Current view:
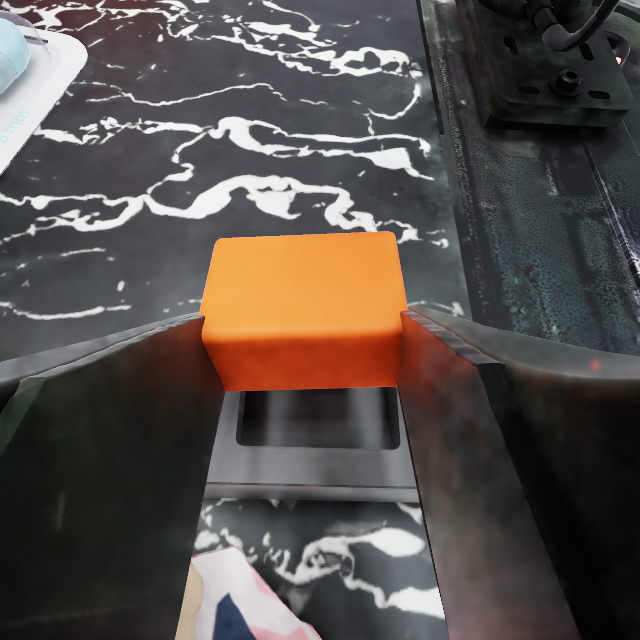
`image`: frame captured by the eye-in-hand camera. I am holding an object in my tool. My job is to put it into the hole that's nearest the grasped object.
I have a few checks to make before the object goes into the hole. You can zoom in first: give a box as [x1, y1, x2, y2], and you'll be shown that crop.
[160, 190, 480, 510]
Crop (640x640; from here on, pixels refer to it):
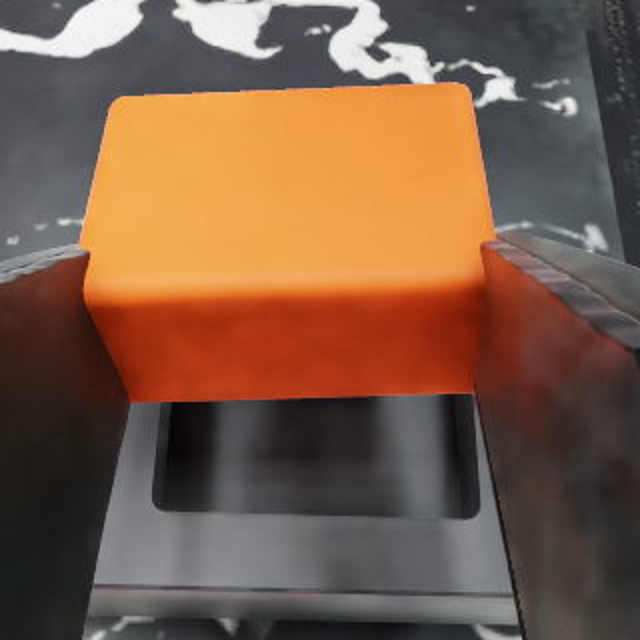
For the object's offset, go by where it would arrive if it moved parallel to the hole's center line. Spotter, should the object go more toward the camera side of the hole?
Yes
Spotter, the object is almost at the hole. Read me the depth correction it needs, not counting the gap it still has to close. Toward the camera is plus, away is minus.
+5.8 mm
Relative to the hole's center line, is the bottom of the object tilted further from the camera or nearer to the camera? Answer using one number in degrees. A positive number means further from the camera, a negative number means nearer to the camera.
-11
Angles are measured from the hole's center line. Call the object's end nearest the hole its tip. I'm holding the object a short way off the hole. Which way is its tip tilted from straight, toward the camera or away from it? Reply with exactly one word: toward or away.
toward
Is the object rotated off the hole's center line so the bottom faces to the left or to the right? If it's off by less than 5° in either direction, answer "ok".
right
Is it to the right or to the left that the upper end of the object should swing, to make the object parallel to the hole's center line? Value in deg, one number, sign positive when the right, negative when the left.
7
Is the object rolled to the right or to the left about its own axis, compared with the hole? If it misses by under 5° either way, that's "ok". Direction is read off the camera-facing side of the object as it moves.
ok
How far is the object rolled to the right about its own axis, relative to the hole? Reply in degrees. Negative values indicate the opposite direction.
1
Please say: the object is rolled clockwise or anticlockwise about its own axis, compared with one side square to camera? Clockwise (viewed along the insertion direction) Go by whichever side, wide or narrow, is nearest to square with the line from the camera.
clockwise
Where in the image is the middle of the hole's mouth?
[318, 400]
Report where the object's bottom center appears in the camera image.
[299, 298]
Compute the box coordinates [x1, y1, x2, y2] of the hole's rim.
[149, 292, 482, 519]
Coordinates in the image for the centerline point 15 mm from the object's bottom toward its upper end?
[290, 217]
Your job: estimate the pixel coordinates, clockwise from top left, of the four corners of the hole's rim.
[171, 292], [466, 303], [482, 519], [149, 511]
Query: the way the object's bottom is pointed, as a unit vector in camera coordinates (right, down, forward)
[0.05, 0.65, 0.76]
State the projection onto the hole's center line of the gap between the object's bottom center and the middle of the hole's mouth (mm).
20.3
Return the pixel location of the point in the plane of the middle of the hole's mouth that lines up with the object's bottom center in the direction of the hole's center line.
[293, 359]
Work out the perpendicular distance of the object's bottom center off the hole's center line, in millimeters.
7.3
